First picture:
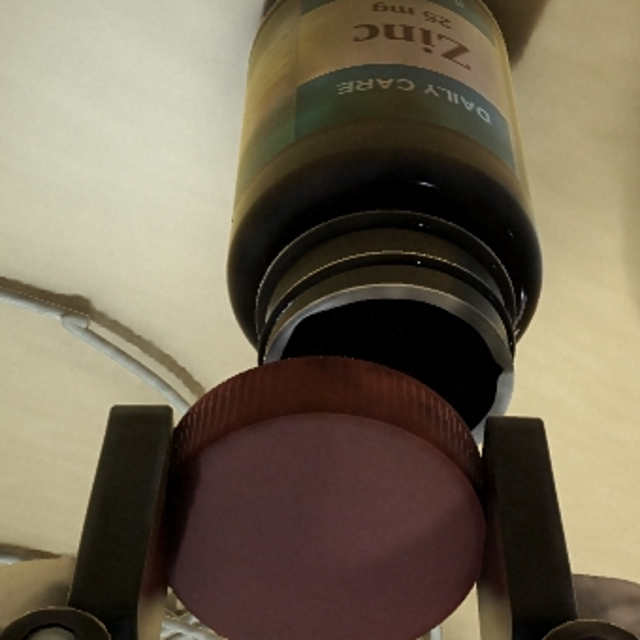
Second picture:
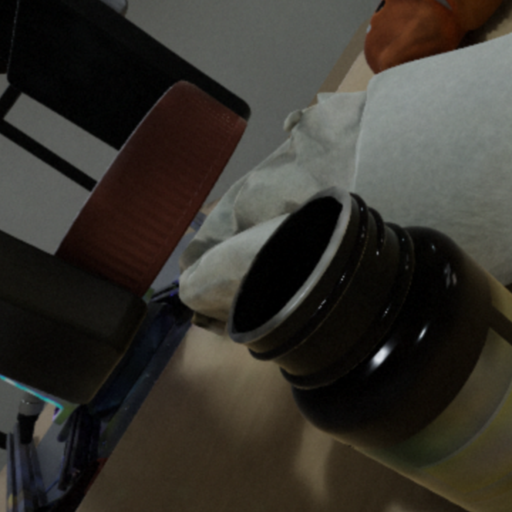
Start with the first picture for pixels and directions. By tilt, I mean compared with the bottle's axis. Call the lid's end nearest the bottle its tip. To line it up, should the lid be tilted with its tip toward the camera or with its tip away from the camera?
Tilt it 6° with its tip toward the camera.

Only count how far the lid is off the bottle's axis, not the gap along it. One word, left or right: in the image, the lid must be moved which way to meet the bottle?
right
